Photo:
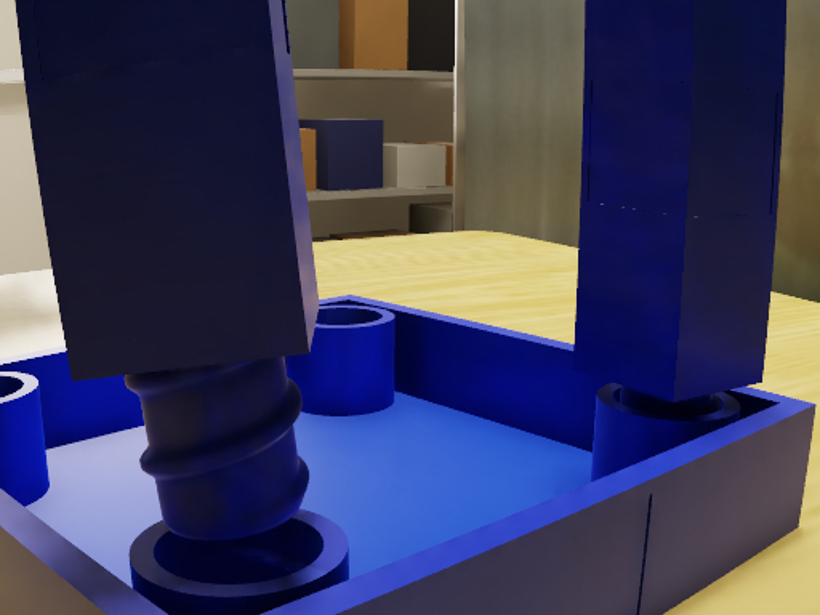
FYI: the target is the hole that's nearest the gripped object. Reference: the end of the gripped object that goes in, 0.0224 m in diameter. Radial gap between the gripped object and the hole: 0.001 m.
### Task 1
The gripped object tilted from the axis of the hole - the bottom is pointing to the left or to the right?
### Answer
right

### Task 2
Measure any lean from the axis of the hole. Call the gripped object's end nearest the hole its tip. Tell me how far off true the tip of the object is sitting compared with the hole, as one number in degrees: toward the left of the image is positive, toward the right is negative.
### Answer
-5.9°

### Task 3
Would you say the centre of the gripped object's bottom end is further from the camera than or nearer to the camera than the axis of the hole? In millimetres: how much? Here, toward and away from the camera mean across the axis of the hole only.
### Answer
0 mm
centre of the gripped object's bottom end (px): [234, 511]
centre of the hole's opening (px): [238, 545]
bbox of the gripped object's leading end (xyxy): [163, 484, 305, 542]
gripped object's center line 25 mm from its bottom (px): [206, 339]
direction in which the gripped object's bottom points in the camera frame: [0.10, 0.94, 0.34]
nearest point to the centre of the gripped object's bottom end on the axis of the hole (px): [236, 510]
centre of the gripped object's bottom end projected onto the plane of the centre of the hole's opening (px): [236, 546]
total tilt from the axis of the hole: 6.0°
